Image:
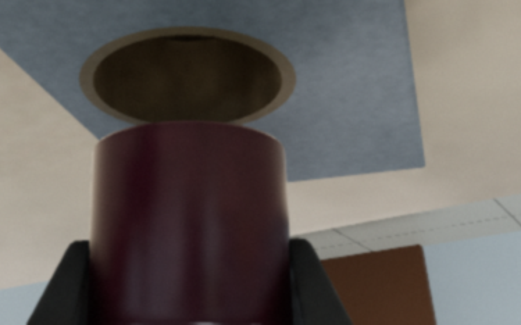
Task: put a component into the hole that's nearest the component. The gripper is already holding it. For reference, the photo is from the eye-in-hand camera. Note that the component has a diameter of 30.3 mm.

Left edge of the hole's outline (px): [93, 85]
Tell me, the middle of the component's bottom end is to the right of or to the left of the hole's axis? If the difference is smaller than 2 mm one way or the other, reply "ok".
ok
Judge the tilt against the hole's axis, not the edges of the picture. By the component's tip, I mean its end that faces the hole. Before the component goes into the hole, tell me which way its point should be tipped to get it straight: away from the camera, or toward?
Away
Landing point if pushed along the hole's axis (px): [188, 84]
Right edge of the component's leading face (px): [284, 153]
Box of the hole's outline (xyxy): [93, 34, 281, 126]
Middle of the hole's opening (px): [186, 85]
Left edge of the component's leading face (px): [92, 154]
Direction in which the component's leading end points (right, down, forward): [0.01, -0.89, 0.45]
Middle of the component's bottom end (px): [188, 153]
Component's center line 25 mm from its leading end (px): [189, 322]
